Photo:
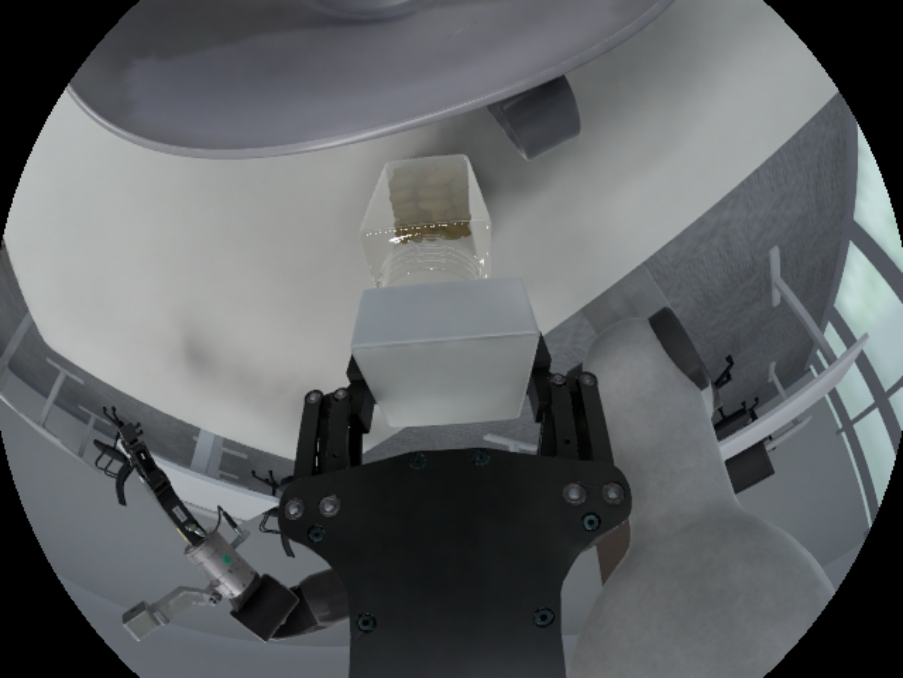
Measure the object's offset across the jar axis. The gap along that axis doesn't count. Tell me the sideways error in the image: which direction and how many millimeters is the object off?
Right, 6.4 mm

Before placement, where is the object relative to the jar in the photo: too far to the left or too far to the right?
It's too far to the right.

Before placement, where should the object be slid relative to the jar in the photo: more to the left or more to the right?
It should be slid more to the left.

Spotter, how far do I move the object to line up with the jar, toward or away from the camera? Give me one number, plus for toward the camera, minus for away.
+4.9 mm
